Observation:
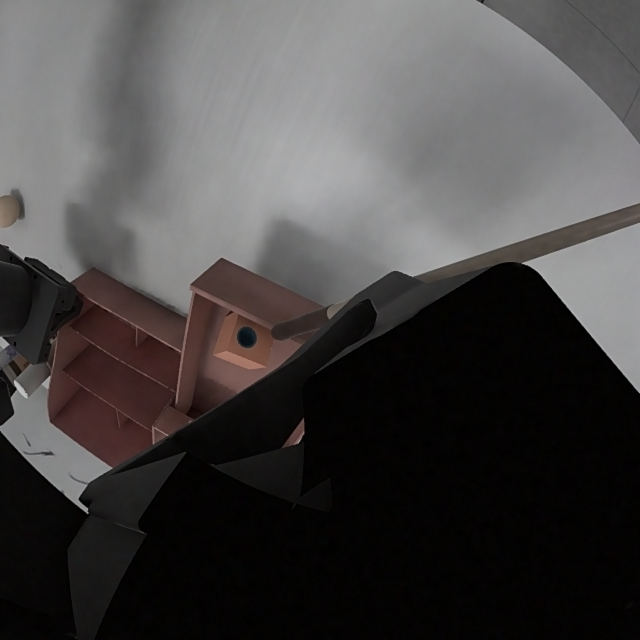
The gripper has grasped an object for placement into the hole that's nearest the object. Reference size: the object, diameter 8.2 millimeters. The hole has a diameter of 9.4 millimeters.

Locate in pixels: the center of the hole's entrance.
(246, 337)

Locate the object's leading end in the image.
(277, 332)

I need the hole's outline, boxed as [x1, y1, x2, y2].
[238, 328, 255, 346]

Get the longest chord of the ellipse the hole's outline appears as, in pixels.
18 px

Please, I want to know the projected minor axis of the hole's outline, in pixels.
16 px

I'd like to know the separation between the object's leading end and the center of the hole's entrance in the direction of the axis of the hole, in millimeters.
26.6 mm

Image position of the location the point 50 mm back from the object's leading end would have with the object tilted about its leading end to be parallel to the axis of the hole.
(352, 309)

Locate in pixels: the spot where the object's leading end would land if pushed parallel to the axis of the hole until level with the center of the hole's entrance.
(252, 340)

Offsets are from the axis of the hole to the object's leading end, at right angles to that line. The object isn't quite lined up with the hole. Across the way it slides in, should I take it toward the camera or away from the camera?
toward

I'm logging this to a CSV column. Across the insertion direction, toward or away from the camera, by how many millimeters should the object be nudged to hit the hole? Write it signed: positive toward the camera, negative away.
2.8

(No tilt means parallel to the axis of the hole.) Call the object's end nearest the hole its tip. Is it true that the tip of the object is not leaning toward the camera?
Yes

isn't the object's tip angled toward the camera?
no
